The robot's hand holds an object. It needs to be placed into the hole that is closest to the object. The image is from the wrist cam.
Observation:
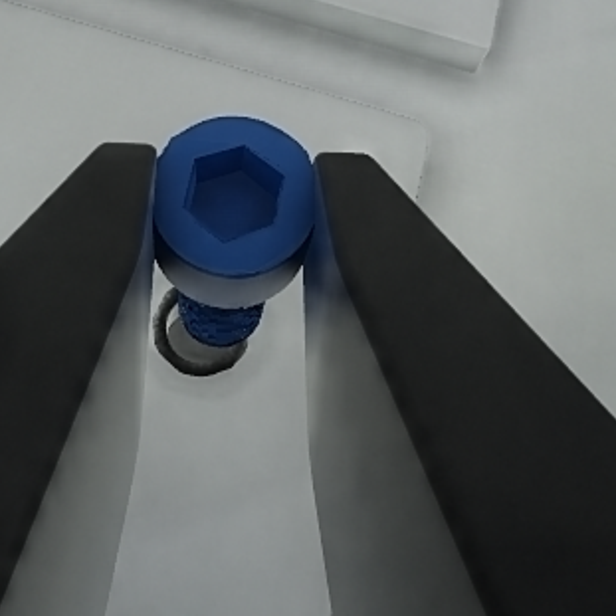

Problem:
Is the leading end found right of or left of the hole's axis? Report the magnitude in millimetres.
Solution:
0.5 mm right

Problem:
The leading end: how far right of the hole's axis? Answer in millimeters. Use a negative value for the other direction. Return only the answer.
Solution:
0.5

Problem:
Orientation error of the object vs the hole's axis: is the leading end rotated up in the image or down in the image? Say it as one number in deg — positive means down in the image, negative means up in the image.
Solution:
1.3

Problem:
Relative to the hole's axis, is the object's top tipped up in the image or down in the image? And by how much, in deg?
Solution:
1.3° up

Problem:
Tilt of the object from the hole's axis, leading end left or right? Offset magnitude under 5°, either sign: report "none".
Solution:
none

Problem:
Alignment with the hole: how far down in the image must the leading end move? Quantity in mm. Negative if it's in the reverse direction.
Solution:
-8.0

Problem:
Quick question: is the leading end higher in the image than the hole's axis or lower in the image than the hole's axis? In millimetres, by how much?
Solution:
8.0 mm lower
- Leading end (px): (220, 305)
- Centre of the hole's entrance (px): (201, 327)
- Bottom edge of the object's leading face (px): (220, 349)
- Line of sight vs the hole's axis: 14.1°
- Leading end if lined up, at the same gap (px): (217, 223)
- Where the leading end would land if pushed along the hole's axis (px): (202, 390)
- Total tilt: 1.8°
